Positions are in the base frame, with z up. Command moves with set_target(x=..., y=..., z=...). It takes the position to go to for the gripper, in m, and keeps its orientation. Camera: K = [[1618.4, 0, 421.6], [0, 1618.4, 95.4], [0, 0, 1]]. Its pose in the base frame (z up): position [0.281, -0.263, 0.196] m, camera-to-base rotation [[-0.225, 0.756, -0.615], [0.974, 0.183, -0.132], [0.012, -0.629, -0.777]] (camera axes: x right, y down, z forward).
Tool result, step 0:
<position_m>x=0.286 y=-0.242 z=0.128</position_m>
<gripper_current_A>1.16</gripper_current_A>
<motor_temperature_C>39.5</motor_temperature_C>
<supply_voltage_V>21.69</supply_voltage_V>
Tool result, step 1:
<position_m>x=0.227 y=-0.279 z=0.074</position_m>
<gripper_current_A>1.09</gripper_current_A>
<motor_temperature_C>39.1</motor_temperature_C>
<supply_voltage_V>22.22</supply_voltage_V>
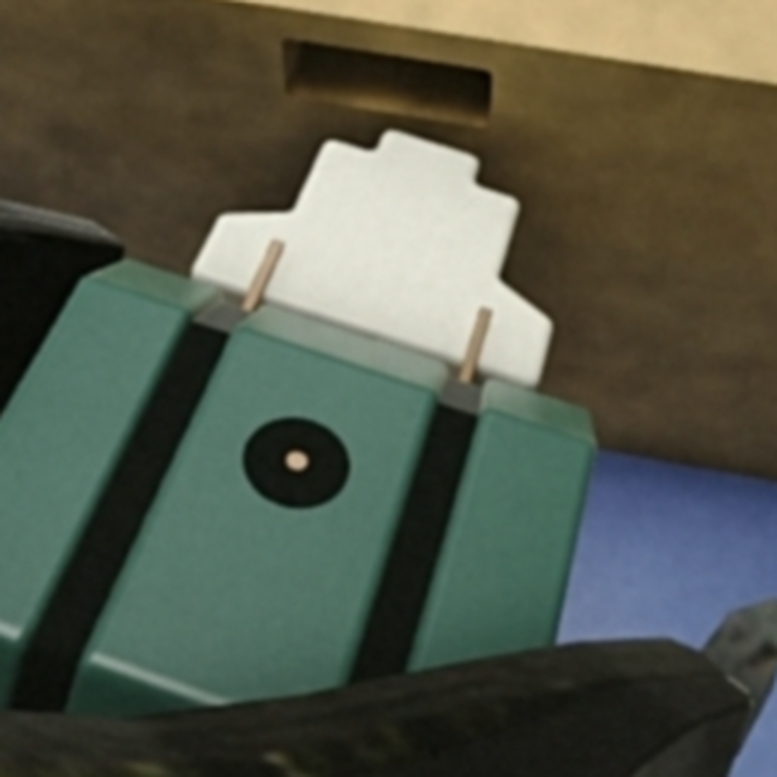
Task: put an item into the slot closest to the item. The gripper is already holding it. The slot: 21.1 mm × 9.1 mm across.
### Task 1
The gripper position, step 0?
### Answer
x=0.286 y=-0.242 z=0.128
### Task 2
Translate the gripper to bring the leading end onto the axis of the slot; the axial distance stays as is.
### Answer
set_target(x=0.227, y=-0.284, z=0.081)
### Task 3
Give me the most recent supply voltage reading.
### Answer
22.22 V
